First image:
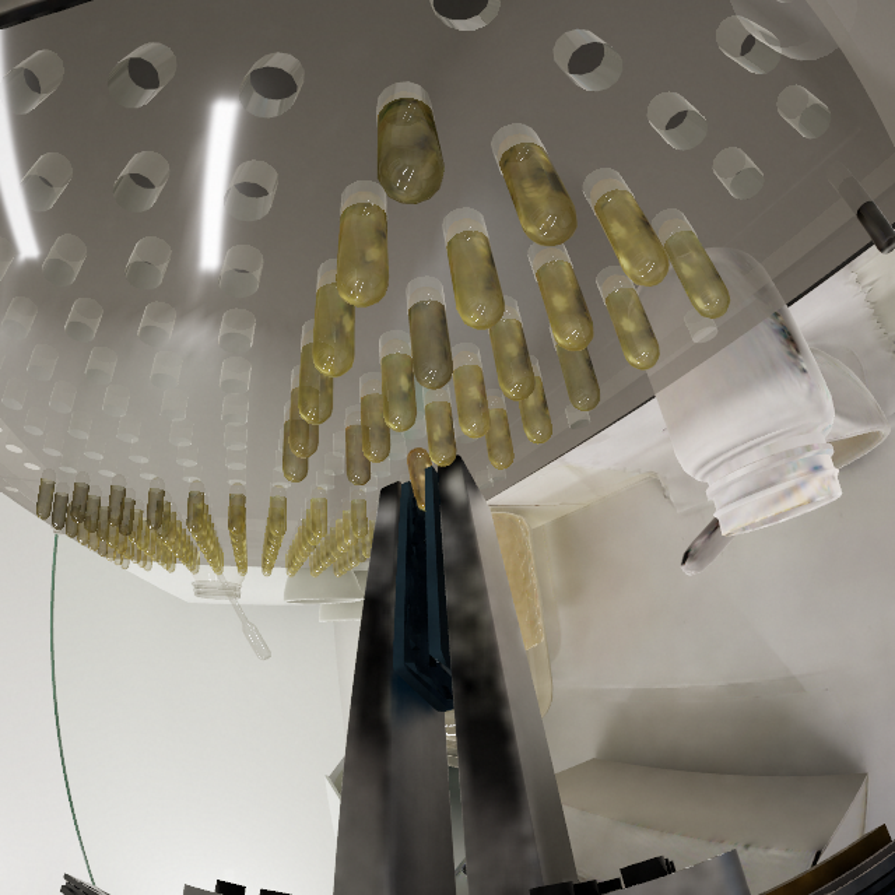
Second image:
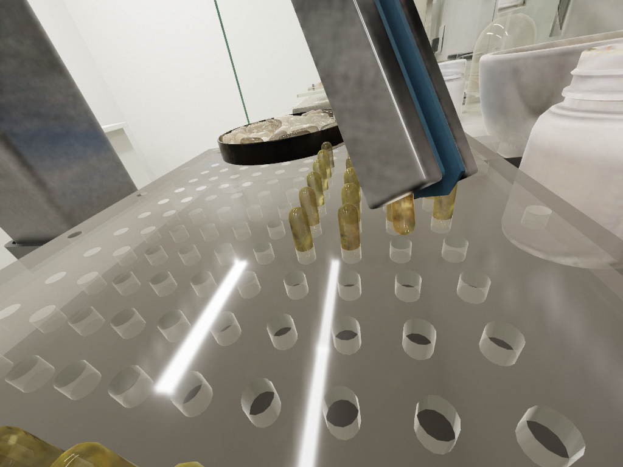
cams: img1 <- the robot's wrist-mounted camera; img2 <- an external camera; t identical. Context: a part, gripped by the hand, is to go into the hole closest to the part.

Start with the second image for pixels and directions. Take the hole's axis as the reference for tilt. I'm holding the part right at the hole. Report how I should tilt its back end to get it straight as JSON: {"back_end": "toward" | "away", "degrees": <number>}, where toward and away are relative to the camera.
{"back_end": "toward", "degrees": 22}
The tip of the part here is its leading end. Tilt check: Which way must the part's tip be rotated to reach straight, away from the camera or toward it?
The tip must be rotated 22° away from the camera.
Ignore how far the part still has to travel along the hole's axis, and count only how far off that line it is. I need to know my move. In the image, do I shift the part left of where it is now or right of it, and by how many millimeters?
Left of it, 1.0 mm
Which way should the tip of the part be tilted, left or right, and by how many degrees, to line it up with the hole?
Left, 7 degrees
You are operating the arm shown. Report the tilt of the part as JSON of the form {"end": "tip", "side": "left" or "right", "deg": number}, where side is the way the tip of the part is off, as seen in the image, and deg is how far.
{"end": "tip", "side": "right", "deg": 7}
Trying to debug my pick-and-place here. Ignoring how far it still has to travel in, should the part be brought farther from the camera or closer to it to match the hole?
Farther
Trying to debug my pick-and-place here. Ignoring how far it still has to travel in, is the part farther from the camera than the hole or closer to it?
Closer
